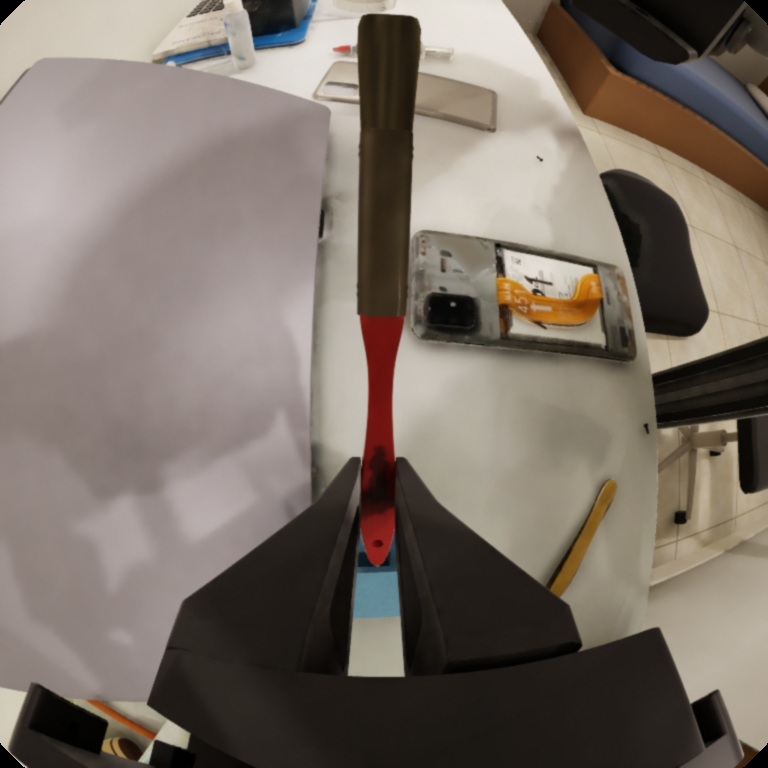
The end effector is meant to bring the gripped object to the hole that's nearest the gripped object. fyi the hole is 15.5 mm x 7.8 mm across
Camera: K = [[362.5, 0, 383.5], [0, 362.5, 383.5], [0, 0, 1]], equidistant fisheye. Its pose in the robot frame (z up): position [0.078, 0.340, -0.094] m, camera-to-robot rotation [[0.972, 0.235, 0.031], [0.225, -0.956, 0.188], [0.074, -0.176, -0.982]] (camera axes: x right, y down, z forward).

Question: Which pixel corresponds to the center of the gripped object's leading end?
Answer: (376, 561)

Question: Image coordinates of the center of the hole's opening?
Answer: (372, 559)

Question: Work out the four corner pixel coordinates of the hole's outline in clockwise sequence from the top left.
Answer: (352, 552), (390, 551), (392, 565), (353, 567)

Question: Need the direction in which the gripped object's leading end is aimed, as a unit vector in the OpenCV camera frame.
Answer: [-0.02, 0.90, 0.43]

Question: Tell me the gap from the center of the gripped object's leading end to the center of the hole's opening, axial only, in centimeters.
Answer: 0.2 cm

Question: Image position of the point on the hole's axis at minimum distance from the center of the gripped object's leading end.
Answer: (372, 555)

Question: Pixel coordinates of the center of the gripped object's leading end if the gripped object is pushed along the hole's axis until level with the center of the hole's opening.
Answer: (376, 565)

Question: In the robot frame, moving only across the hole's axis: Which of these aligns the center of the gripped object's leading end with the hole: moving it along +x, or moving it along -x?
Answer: -x

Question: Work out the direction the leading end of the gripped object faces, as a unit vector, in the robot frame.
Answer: [0.20, -0.79, -0.58]

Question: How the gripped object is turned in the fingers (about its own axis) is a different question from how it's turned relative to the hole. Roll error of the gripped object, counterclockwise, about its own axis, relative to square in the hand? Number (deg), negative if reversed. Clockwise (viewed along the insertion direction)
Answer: +3

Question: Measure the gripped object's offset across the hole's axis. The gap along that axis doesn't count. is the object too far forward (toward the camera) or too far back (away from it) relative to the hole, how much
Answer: too far forward, 3 mm

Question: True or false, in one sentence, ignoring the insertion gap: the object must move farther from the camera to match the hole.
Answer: True, it must move farther from the camera.

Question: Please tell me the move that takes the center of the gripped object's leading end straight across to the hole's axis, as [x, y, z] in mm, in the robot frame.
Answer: [-1.9, 1.4, -2.6]

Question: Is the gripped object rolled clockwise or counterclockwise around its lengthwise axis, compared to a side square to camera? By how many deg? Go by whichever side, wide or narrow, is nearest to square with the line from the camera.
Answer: counterclockwise, 4°

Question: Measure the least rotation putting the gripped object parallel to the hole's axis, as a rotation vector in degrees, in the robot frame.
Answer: [-1, 1, -1]

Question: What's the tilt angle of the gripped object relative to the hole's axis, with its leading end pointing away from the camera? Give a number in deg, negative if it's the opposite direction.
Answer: +1

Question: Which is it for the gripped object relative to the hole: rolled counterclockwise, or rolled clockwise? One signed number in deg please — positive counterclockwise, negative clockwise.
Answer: -2

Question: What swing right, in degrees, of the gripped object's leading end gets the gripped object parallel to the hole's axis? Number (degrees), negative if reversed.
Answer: -1

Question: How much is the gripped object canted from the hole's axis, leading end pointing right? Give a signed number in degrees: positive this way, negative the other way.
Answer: +1
